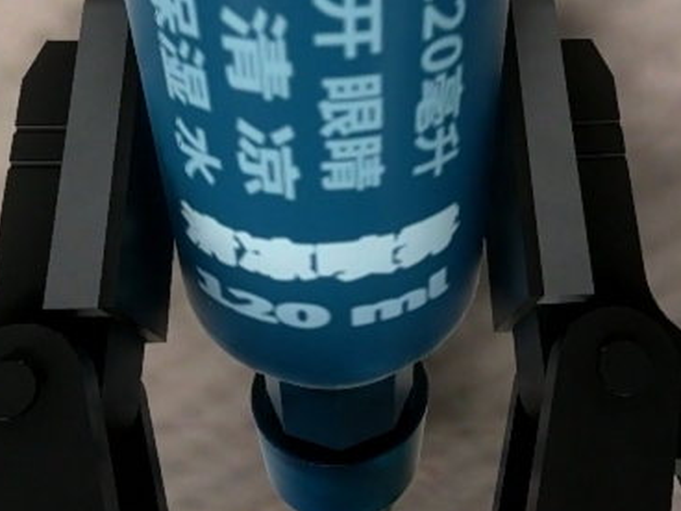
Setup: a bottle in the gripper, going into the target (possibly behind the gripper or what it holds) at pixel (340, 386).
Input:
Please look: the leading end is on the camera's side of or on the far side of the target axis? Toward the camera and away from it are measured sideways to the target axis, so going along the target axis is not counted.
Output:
camera's side
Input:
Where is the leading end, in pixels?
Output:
(340, 387)
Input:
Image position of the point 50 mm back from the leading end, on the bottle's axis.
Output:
(328, 118)
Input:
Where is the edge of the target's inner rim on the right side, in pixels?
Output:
(415, 380)
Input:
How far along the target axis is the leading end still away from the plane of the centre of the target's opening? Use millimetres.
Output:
1.9 mm
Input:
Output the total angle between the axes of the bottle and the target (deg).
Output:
0°
